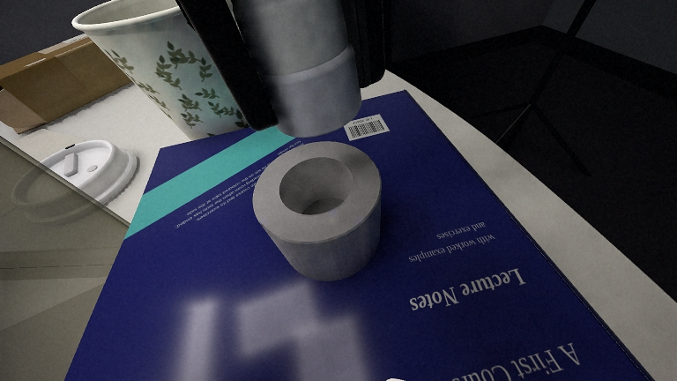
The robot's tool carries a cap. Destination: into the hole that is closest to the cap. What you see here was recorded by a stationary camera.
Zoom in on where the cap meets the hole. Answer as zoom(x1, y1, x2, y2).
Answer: zoom(140, 0, 500, 360)
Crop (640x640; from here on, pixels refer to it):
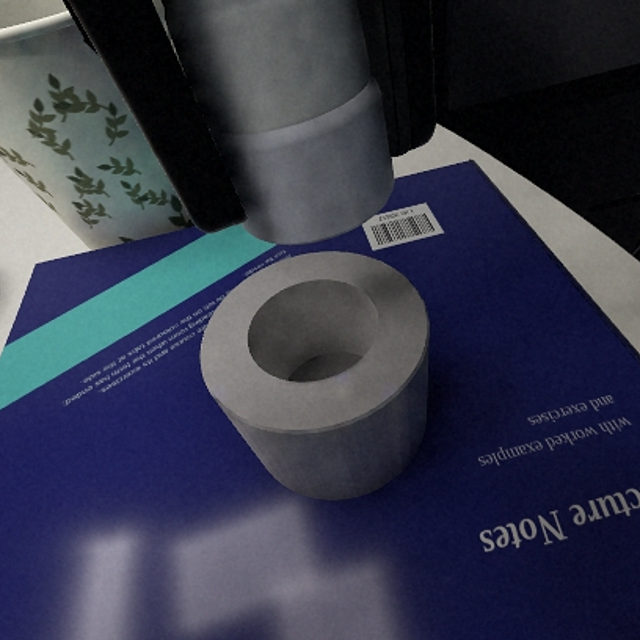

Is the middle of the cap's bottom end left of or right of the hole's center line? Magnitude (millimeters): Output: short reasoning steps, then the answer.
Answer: Lower end at (316, 196), hole at (312, 325)
Gap along the axis ≈ 24.5 mm
Pushed straight in, it lands at (338, 302)
Its miss has a component of 31.4 px right
Scale that way ≈ 5.0 px/mm
Offset = 31.4 / 5.0 = 6.3 mm
So: Right, 6.3 mm

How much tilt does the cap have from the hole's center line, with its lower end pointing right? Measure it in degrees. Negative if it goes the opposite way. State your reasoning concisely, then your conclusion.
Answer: Lower end at (316, 196)
20 mm back along its center line: (273, 50)
If it were straight, that would be at (284, 50)
The difference has a component of 10.6 px left
At about 8.21 px/mm, that's 10.6 / 8.21 = 1.3 mm
Its top leans asin(1.3 / 20) = 4° that way, so its lower end points right
So: 4

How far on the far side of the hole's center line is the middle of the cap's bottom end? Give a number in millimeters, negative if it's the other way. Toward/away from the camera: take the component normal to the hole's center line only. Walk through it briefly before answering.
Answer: Lower end at (316, 196), hole at (312, 325)
Gap along the axis ≈ 24.5 mm
Pushed straight in, it lands at (338, 302)
Its miss has a component of 15.9 px away from the camera
Scale that way ≈ 3.66 px/mm
Offset = 15.9 / 3.66 = 4.3 mm
So: 4.3
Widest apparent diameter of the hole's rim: 134 px
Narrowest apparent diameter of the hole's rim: 99 px
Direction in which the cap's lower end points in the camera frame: [0.20, 0.64, 0.74]
